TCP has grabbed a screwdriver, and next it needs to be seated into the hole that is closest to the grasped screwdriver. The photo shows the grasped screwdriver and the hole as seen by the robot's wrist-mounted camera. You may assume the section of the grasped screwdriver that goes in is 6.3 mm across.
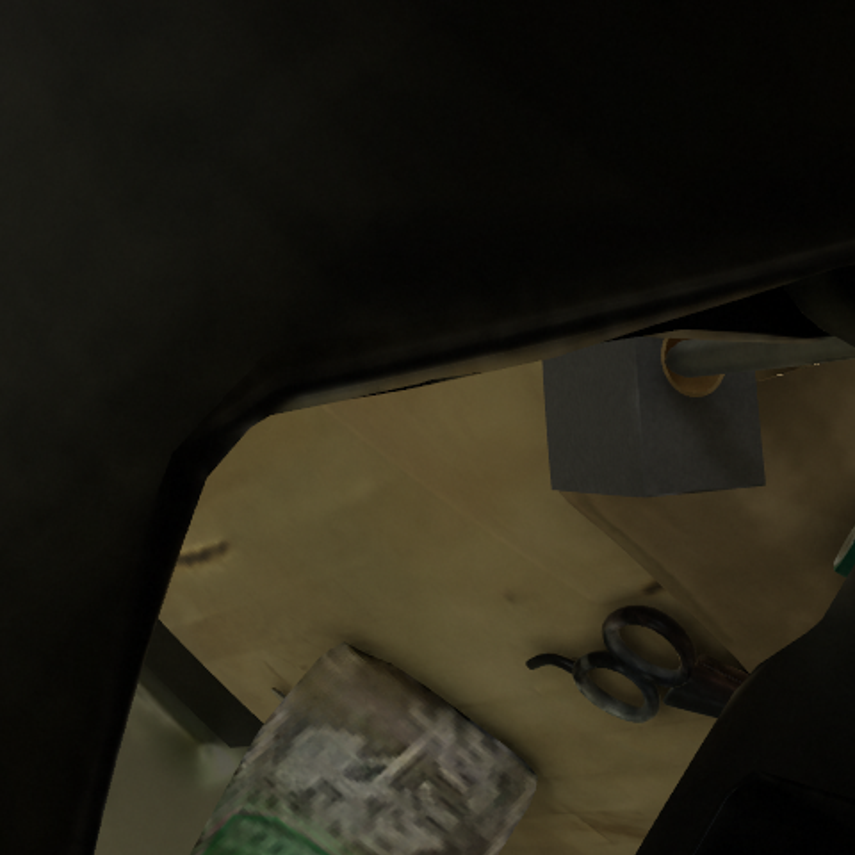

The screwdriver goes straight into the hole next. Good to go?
Not yet. Swing the screwdriver's rear end 6.1° to the far side, pivoting on its leading end. Move the screwdriver 0.6 cm to the far side. Then guide it straight in.

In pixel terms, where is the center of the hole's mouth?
(694, 358)

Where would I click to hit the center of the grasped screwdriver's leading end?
(668, 361)

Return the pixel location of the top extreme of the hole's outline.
(689, 323)

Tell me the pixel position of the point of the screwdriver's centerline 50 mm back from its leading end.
(830, 339)

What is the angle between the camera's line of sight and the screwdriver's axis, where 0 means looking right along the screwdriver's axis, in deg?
26.2°

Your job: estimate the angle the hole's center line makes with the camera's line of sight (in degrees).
33.6°

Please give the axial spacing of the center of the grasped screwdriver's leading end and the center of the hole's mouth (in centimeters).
0.2 cm

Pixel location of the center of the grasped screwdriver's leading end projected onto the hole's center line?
(699, 357)

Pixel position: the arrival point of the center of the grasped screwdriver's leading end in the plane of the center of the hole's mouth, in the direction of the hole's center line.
(663, 361)
